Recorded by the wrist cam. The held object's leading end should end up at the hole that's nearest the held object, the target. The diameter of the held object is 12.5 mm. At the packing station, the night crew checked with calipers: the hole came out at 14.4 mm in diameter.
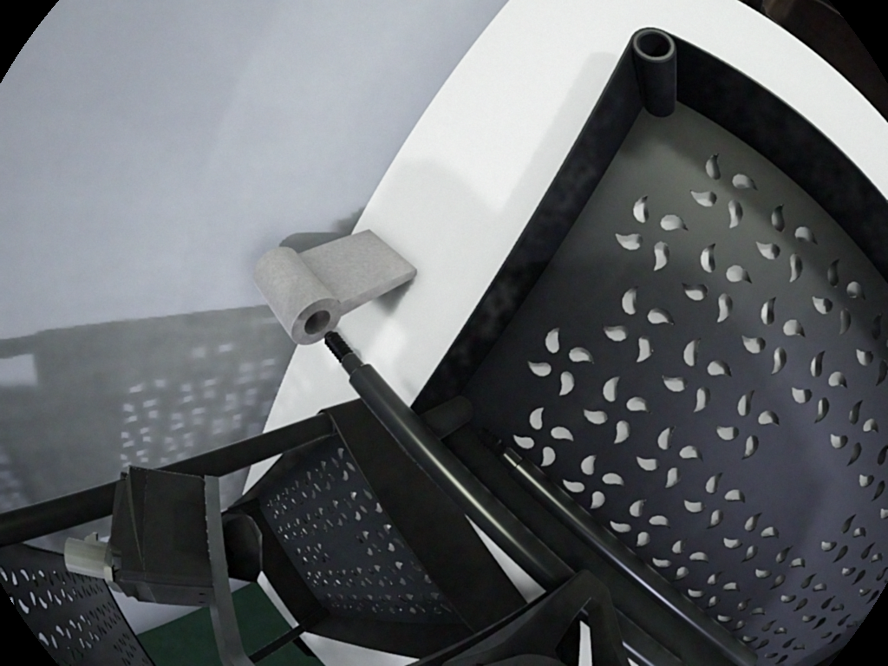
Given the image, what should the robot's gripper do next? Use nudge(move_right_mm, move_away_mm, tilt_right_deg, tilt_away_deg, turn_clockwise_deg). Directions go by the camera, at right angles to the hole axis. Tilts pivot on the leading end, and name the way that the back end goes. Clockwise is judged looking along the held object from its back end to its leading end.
nudge(-0.4, -0.4, 1, 0, 0)
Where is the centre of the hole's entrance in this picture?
(317, 322)
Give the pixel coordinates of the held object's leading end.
(328, 335)
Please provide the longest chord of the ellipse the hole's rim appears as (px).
31
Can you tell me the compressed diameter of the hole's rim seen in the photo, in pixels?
18
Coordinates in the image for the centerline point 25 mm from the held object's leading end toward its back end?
(359, 373)
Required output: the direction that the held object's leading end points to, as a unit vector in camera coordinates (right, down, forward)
[-0.67, -0.65, 0.36]
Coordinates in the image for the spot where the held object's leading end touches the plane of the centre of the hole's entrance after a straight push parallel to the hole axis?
(318, 322)
